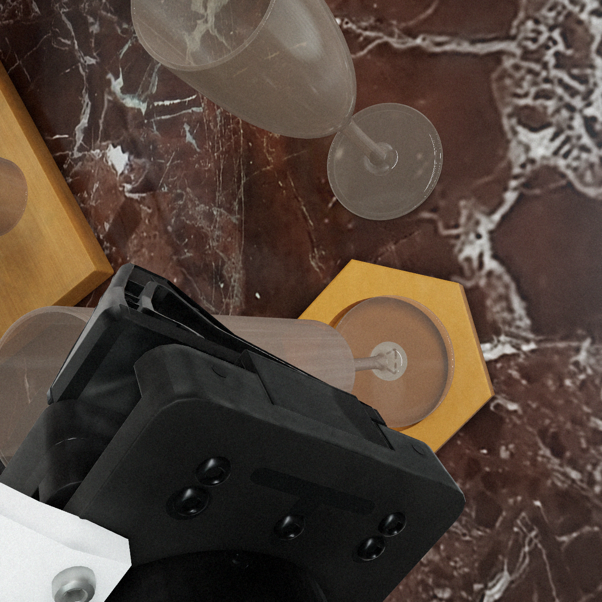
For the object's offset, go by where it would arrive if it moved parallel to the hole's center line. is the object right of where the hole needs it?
yes

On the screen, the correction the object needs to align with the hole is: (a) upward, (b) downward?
(b) downward

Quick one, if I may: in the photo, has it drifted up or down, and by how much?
Up, 2.1 mm

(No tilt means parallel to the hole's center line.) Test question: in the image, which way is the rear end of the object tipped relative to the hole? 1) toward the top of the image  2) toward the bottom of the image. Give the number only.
2

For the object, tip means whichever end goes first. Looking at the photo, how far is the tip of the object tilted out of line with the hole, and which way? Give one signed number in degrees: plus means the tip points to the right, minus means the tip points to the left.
4°
